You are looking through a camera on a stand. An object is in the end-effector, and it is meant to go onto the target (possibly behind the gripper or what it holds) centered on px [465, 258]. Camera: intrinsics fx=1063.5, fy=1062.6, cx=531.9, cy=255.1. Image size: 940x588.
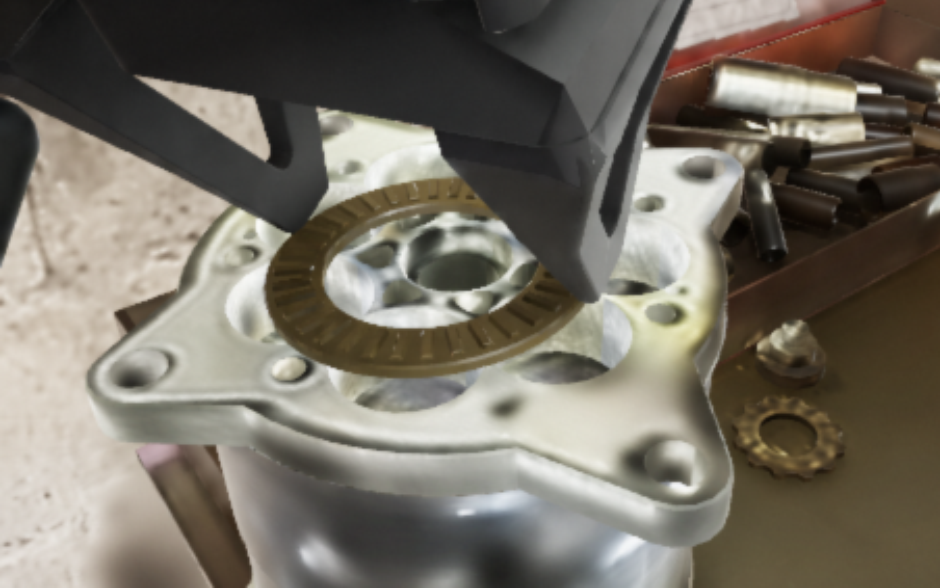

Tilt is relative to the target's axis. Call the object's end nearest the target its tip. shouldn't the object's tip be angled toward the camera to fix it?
no
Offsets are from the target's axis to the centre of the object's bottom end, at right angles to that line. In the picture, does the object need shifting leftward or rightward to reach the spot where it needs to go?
It needs shifting rightward.
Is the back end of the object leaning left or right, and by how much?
Left, 3°
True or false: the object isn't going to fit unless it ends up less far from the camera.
False
